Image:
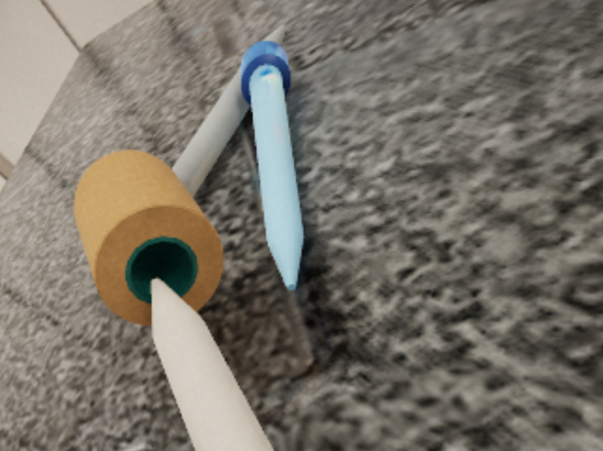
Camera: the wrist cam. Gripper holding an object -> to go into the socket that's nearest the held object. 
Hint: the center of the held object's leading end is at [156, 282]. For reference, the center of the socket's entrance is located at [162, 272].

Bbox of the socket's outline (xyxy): [129, 241, 193, 300]
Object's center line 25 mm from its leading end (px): [183, 340]
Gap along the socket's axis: 2.9 mm
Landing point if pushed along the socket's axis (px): [153, 277]
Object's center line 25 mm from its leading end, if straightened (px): [183, 339]
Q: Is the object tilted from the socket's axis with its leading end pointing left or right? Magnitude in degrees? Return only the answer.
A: 0 degrees
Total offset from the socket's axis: 2.7 mm
